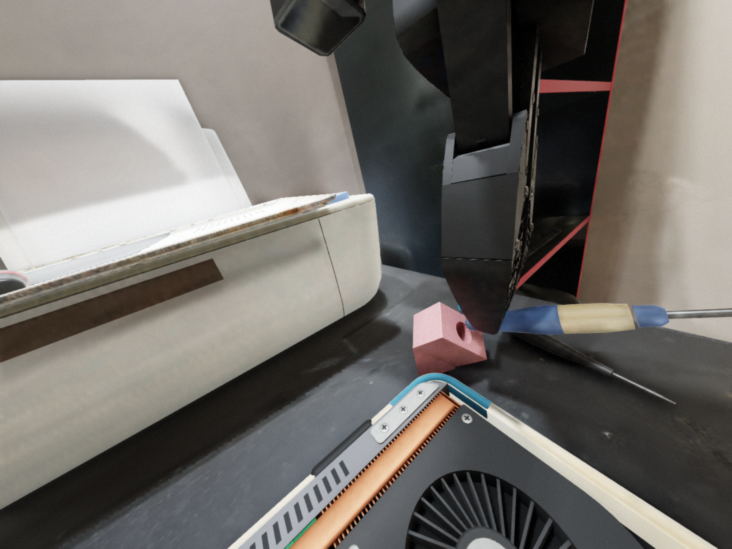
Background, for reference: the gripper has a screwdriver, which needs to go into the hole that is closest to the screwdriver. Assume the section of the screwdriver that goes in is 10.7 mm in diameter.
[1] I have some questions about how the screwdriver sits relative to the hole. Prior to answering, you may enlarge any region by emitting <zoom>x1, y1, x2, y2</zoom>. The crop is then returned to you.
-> <zoom>440, 260, 560, 380</zoom>
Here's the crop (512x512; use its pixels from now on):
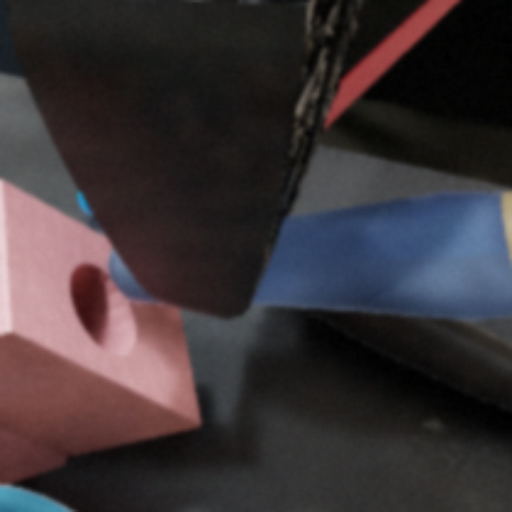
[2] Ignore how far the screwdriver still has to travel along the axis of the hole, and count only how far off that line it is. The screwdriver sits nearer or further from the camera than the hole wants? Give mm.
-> Further, 4.7 mm.
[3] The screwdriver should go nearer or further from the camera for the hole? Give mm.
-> Nearer, 4.7 mm.
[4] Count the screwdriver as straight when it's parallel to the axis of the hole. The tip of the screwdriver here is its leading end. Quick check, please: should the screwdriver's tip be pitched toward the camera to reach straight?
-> No
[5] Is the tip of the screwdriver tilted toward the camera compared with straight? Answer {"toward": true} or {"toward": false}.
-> {"toward": true}
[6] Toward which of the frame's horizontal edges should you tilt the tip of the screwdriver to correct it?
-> Toward the bottom edge
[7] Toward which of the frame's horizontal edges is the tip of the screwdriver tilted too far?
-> Toward the top edge
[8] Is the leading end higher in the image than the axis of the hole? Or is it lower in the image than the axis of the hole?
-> Higher
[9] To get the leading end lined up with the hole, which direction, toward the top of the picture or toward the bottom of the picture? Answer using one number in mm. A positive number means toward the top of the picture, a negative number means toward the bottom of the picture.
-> -4.4
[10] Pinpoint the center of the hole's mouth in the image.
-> (103, 308)
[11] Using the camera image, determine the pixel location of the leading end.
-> (114, 268)
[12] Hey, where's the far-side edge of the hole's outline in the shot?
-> (126, 299)
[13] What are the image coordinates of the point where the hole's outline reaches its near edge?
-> (78, 318)
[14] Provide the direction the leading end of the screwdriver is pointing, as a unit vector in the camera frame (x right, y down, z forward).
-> [-0.67, 0.20, 0.71]
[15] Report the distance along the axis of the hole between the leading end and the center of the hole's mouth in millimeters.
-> 1.6 mm
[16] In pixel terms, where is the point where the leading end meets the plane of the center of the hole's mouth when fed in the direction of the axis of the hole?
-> (105, 272)
